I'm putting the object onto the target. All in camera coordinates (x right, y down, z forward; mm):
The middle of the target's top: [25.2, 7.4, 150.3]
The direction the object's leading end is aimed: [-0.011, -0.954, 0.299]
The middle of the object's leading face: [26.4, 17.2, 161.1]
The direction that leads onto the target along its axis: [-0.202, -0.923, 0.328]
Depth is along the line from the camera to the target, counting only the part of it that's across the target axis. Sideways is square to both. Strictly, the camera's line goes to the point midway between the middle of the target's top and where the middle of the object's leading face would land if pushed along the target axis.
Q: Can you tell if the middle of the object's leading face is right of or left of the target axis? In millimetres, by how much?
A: 2.9 mm left
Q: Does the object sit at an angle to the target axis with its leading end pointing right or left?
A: right
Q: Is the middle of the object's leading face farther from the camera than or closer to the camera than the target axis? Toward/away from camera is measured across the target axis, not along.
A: farther
